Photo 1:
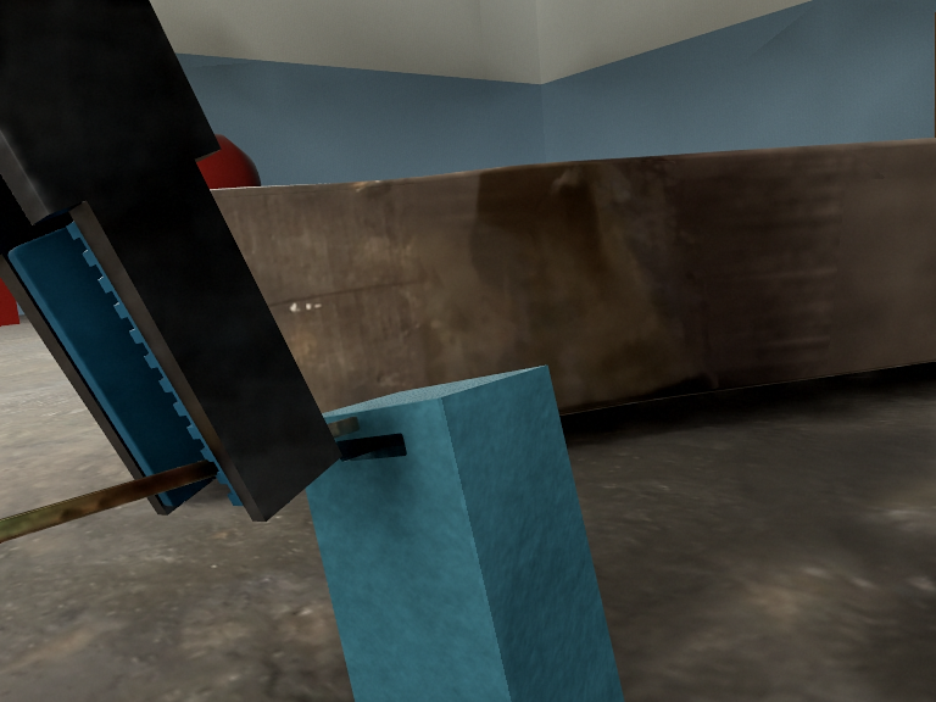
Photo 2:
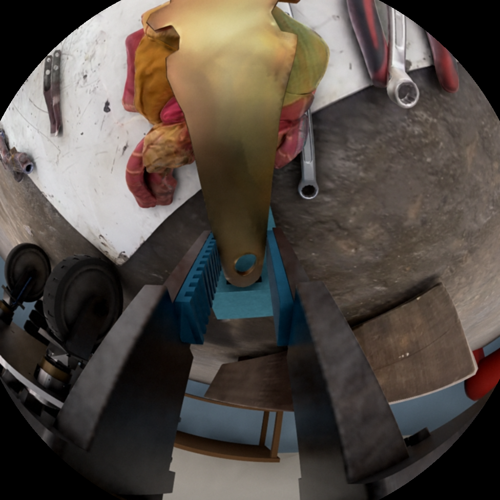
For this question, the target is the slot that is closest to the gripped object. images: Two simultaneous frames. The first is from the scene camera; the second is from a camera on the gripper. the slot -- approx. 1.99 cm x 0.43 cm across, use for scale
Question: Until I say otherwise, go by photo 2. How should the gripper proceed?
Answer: Twist the gripped object 6 degrees clockwise, as seen from its rear end. Move the gripped object 5 mm to the far side. Then guide it straight in.
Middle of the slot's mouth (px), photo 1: [370, 448]
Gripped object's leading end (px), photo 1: [353, 424]
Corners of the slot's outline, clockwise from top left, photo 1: [336, 441], [402, 432], [407, 455], [340, 462]
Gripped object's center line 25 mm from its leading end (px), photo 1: [237, 459]
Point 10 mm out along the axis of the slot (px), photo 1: [329, 462]
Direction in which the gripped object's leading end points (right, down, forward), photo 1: [0.66, -0.16, 0.74]
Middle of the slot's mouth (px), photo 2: [244, 280]
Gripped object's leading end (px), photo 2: [244, 285]
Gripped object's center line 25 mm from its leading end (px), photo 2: [240, 252]
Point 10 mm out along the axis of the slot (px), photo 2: [242, 268]
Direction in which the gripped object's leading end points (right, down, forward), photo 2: [0.04, 0.71, 0.70]
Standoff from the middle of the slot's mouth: 3 mm
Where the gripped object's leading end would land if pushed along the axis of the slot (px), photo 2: [244, 288]
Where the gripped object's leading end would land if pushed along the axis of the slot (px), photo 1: [363, 421]
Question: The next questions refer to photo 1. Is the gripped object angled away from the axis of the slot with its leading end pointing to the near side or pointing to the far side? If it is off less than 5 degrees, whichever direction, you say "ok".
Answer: ok
